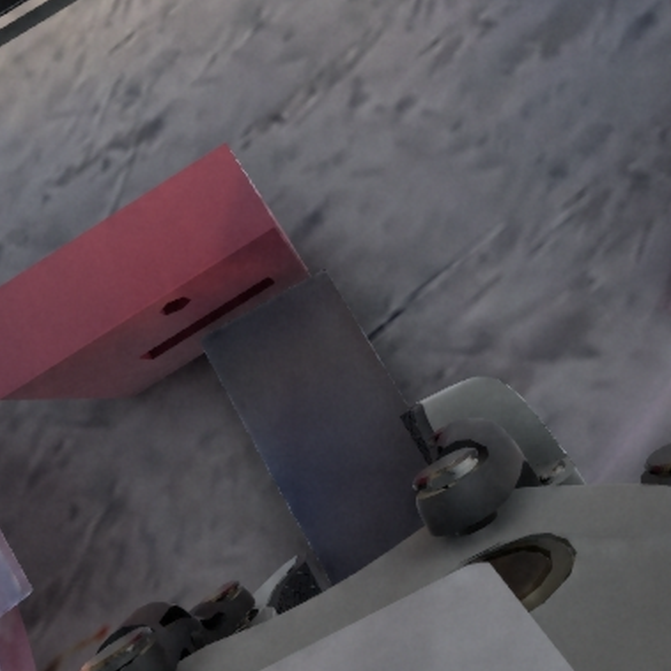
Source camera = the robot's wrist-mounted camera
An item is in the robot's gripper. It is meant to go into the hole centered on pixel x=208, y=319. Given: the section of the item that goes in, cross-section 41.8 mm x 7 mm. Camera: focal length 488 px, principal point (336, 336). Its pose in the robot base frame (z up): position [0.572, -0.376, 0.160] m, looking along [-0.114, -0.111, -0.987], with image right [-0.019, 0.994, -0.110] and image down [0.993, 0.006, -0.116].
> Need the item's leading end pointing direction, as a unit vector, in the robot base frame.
[-0.86, -0.52, 0.01]
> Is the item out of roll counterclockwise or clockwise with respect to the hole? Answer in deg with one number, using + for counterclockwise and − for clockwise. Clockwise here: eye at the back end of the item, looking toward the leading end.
-2
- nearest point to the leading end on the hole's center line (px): (213, 328)
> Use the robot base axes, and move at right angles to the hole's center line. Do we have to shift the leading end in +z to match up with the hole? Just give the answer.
yes
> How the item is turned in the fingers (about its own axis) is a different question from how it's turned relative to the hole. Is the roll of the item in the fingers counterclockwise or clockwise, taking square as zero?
clockwise
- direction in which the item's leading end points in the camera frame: [-0.50, -0.85, 0.14]
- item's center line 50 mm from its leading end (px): (348, 457)
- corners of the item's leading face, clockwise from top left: (196, 338), (322, 264), (325, 271), (204, 340)
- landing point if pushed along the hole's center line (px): (257, 294)
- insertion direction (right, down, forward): [-0.51, -0.84, 0.16]
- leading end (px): (262, 303)
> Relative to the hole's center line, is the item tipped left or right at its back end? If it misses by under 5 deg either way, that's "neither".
neither
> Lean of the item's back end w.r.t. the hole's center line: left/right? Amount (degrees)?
left, 1 deg
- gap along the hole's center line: 3.1 mm
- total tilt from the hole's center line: 1 deg
